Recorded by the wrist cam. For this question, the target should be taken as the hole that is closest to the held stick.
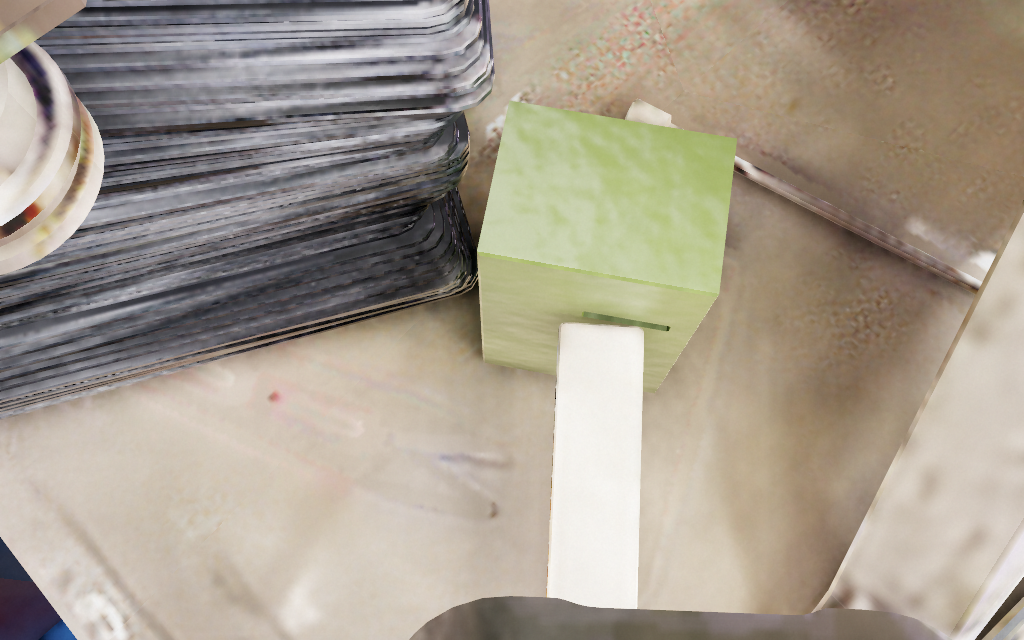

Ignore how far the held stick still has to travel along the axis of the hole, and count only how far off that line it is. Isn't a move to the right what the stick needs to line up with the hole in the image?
Yes

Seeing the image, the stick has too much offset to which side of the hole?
The left

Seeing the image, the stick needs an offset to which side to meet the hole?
The right

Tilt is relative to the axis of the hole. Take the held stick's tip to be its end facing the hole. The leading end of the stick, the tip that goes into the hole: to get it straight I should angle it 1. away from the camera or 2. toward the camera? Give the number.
1

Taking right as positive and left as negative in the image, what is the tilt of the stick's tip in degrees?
-7°

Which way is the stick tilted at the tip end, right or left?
Left

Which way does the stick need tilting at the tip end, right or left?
Right
